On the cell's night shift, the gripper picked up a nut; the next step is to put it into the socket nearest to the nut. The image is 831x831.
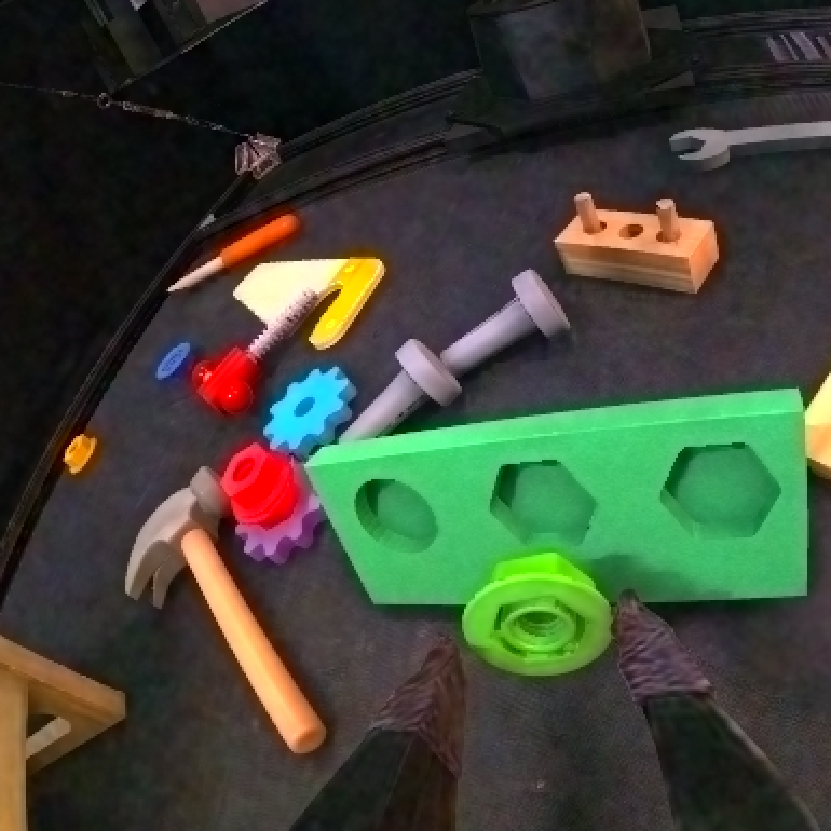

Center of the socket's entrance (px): [541, 506]
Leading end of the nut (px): [539, 592]
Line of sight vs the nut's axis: 45°
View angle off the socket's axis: 38°
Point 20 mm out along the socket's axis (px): [521, 552]
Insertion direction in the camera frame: [0.25, -0.57, 0.78]
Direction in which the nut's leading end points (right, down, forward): [0.01, -0.61, 0.80]
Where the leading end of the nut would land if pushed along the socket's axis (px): [565, 522]
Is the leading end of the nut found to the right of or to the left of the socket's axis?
Right
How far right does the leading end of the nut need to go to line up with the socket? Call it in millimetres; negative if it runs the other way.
-7.8
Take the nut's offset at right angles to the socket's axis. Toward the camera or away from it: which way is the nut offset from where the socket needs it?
Away
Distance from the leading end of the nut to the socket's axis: 8.1 mm
